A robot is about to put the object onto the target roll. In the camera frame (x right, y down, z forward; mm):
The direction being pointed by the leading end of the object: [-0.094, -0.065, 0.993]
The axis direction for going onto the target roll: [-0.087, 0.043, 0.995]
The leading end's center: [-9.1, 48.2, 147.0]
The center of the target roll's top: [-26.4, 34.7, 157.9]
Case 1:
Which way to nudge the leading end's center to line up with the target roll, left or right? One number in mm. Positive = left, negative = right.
16

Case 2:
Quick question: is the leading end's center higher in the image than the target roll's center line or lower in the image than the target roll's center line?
lower

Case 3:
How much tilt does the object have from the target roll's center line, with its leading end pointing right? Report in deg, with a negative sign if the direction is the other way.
0

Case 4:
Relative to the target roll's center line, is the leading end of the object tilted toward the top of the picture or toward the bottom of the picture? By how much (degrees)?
up, 6°
